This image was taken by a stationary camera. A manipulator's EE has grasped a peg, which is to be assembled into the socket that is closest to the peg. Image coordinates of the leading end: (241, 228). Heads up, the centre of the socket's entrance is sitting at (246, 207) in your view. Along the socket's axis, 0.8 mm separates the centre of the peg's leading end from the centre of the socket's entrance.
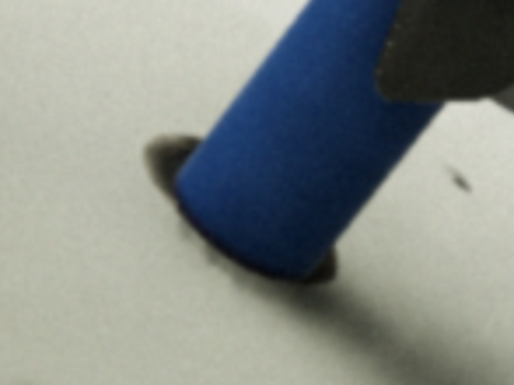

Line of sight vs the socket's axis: 67°
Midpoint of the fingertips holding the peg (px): (388, 33)

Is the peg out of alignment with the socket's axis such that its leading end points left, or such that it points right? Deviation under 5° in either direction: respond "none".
none
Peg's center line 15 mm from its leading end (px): (333, 109)
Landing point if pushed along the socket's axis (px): (236, 234)

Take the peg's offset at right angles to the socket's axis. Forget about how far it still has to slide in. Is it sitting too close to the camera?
Yes

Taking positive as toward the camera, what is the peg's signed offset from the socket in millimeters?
+6.7 mm
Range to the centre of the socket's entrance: 16.9 cm
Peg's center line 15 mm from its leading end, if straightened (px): (332, 108)
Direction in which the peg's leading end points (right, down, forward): [-0.62, 0.75, 0.22]
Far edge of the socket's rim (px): (266, 181)
